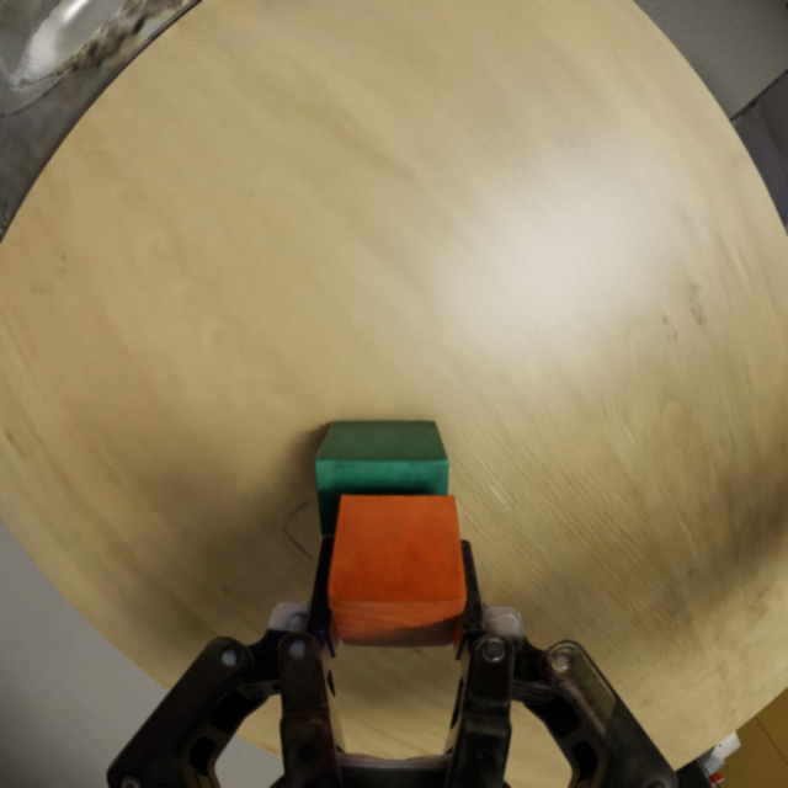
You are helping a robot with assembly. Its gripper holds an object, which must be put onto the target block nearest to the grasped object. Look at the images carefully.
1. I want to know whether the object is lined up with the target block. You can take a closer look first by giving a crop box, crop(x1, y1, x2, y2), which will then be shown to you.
crop(290, 400, 550, 660)
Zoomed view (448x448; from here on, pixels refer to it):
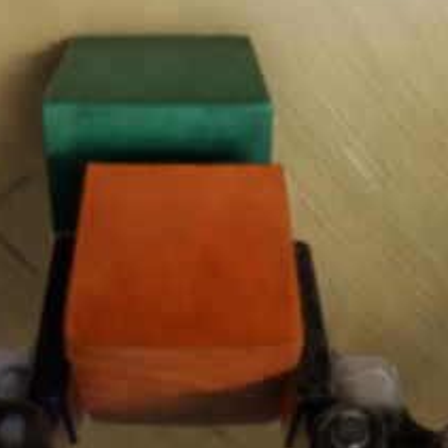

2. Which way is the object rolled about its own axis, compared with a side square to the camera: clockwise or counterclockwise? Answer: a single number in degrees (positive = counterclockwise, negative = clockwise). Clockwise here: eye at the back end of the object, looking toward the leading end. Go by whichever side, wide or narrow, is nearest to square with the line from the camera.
1

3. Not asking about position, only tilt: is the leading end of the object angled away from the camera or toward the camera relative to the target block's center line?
Toward

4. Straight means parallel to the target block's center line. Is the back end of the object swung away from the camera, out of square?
Yes

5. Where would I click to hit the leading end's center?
(185, 223)

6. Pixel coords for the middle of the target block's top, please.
(158, 205)

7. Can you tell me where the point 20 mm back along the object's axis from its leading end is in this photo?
(184, 302)

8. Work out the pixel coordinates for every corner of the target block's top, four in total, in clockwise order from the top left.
(38, 103), (275, 102), (264, 289), (58, 288)

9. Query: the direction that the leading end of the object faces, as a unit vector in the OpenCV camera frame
[0.02, -0.54, 0.84]

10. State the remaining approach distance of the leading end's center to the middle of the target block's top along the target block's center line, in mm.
8 mm

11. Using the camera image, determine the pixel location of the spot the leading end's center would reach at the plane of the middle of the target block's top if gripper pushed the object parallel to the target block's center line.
(185, 204)

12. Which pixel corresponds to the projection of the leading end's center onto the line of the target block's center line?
(157, 223)
